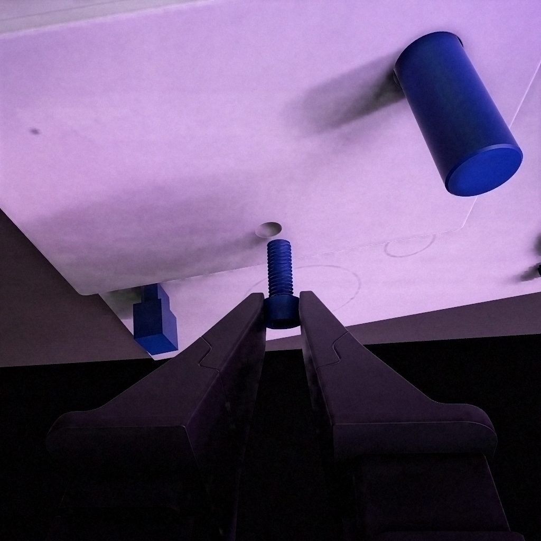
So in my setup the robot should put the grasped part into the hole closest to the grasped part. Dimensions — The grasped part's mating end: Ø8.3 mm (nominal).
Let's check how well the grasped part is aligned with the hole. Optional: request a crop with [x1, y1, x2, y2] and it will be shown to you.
[180, 180, 340, 340]
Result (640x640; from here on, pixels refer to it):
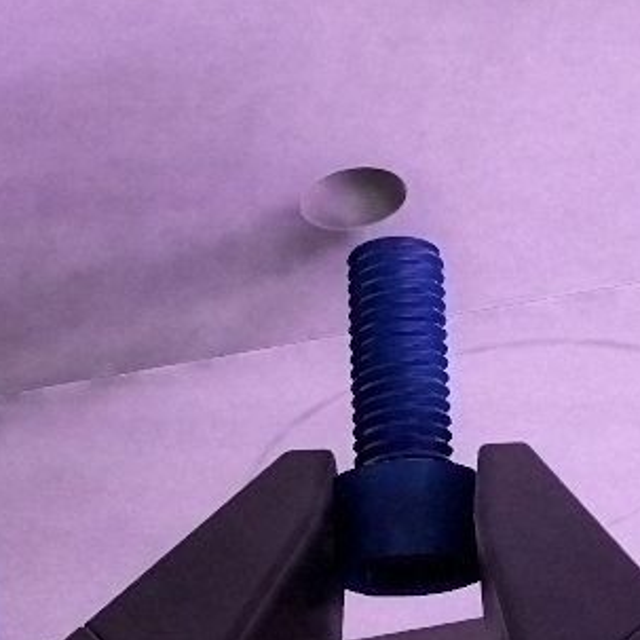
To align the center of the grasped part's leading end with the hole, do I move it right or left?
Left
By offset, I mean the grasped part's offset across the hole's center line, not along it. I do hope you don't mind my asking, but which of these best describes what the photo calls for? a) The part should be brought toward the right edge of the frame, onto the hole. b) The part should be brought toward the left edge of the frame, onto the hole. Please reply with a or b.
b
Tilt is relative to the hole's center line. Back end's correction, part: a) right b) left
a
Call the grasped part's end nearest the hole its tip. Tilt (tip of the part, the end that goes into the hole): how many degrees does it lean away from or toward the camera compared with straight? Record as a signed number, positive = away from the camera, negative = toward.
-8°
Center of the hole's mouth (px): (354, 200)
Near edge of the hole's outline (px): (347, 170)
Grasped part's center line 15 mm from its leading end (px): (404, 422)
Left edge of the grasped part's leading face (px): (346, 260)
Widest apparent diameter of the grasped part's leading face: 96 px
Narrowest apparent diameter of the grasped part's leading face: 40 px
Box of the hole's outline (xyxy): [302, 169, 405, 230]
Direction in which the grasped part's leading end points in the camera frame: [-0.04, -0.93, 0.37]
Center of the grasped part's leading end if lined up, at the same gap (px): (365, 261)
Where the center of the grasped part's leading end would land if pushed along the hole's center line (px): (382, 195)
